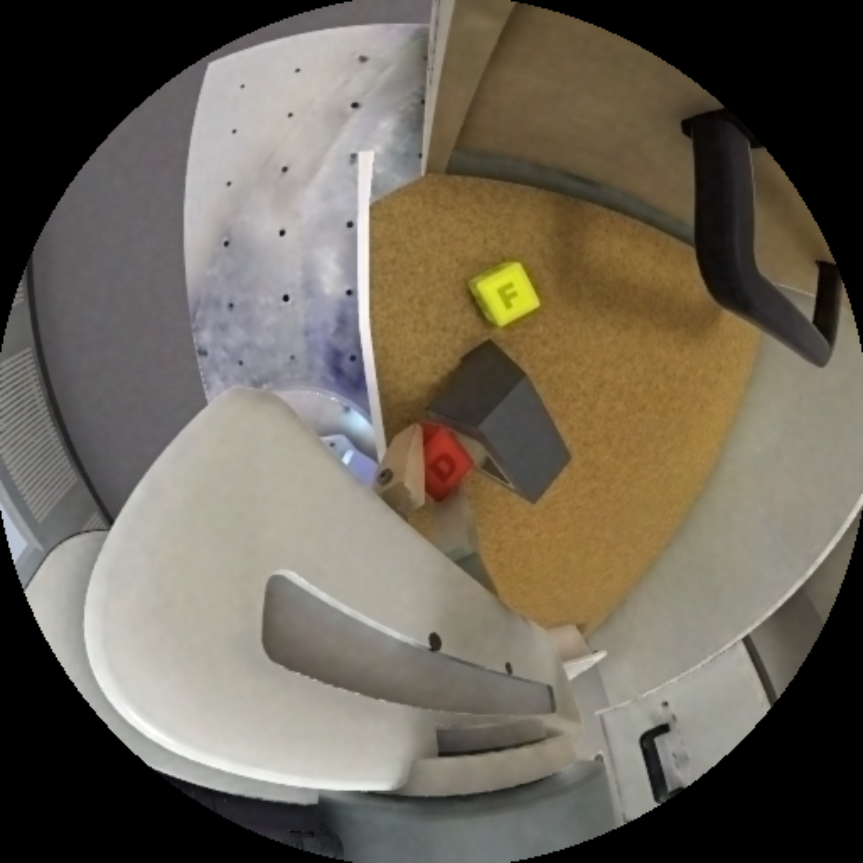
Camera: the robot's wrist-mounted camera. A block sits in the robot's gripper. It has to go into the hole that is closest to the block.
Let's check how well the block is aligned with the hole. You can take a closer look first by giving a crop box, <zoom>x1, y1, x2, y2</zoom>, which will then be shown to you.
<zoom>350, 330, 520, 500</zoom>
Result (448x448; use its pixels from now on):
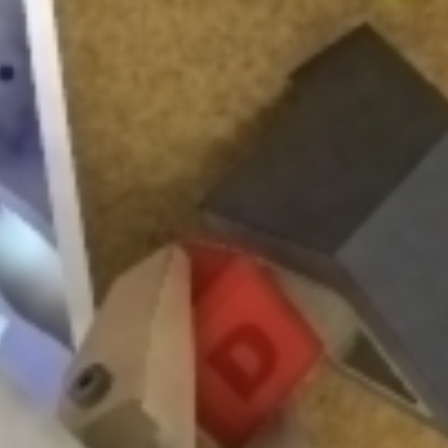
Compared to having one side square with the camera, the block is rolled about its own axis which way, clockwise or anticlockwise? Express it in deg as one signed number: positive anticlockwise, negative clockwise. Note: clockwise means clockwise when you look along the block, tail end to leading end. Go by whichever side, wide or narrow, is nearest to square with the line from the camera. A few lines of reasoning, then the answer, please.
Across its leading end, its midline runs from x=214, y=239 to x=292, y=333
Square to the camera, that would run from x=204, y=242 to x=306, y=334
So it's rolled about 29° clockwise
Answer: -29
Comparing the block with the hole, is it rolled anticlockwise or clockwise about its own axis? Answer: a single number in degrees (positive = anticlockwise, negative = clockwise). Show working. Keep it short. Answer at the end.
Across its leading end, its midline runs from x=214, y=239 to x=292, y=333
Matched to the hole, that would run from x=215, y=239 to x=292, y=333
So it's rolled about 1° anticlockwise
Answer: 1
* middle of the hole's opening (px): x=336, y=333
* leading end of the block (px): x=255, y=288
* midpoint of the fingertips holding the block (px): x=203, y=328
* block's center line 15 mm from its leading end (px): x=214, y=334
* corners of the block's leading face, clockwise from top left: x=183, y=233, x=251, y=247, x=332, y=347, x=258, y=321
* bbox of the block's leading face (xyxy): [183, 233, 332, 347]
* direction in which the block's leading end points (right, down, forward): [0.66, -0.71, 0.25]
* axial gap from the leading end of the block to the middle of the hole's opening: 6.4 mm
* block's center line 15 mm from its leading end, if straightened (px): x=211, y=333
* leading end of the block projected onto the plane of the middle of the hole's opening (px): x=273, y=269
